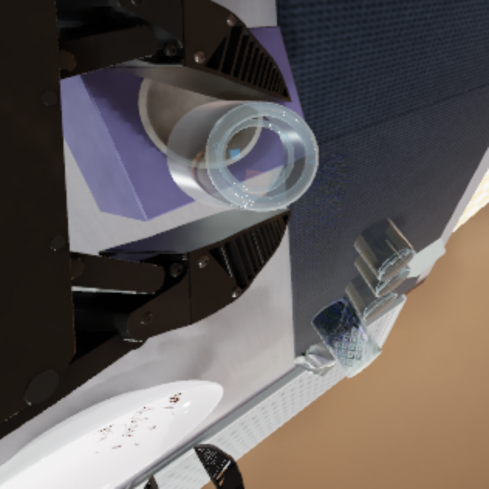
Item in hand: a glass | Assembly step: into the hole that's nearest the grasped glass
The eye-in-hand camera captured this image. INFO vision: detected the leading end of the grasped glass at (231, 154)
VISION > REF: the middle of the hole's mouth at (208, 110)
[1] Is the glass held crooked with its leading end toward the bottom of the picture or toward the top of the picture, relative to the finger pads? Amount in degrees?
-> 0°
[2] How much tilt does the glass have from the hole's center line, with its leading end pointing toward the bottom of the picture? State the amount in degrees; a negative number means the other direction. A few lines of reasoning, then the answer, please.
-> Leading end at (231, 154)
30 mm back along its center line: (256, 156)
If it were straight, that would be at (271, 156)
The difference has a component of 0.7 px toward the top of the picture
At about 2.34 px/mm, that's 0.7 / 2.34 = 0.3 mm
Its back end leans asin(0.3 / 30) = 1° that way, so its leading end points toward the bottom of the picture
So: 1
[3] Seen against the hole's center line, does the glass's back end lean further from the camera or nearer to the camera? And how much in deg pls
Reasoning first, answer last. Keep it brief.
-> If it were straight, the glass would be seen about 30° from end-on
It's seen about 18° from end-on
Its back end leans 30 - 18 = 12° nearer to the camera, so its leading end points further from the camera
So: nearer, 12°
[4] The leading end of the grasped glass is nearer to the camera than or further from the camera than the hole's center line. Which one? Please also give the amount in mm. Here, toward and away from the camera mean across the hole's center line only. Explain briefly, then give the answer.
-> Leading end at (231, 154), hole at (208, 110)
Gap along the axis ≈ 13.9 mm
Pushed straight in, it lands at (214, 154)
Its miss has a component of 2.0 px further from the camera
Scale that way ≈ 2.13 px/mm
Offset = 2.0 / 2.13 = 0.9 mm
So: further, 0.9 mm
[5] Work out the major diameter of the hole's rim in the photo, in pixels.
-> 116 px
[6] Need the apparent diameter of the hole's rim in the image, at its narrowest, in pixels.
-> 103 px
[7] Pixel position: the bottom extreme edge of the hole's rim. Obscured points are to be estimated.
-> (213, 163)
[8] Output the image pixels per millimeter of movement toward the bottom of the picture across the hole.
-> 2.1
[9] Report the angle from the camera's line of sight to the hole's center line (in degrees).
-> 28°
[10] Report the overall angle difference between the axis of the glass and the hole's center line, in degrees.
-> 12°
